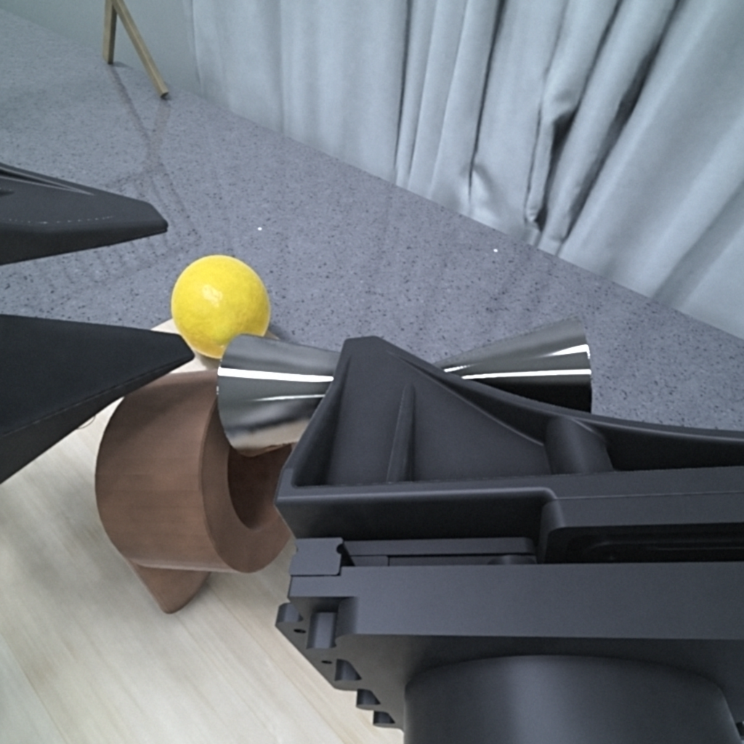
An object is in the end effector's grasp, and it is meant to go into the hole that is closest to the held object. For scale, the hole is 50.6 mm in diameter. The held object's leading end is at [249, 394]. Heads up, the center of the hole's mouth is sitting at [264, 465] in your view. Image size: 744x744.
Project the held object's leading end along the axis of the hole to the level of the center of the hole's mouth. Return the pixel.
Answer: [238, 395]

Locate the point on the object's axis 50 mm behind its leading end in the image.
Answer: [380, 386]

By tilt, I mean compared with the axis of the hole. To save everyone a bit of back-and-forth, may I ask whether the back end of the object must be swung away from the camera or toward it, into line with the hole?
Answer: Toward

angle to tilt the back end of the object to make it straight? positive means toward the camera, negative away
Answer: +4.0°

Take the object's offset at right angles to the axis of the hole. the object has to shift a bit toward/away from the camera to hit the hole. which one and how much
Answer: away, 17.8 mm

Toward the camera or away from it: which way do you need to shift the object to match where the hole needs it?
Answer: Away

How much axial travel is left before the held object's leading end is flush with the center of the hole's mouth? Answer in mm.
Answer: 4.5 mm

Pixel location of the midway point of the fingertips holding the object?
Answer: [369, 364]

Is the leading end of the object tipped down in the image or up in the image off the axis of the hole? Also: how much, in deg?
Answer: Down, 0.1 degrees

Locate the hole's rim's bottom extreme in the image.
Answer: [264, 529]

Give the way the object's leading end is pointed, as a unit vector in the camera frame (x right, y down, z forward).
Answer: [-0.97, 0.07, 0.22]
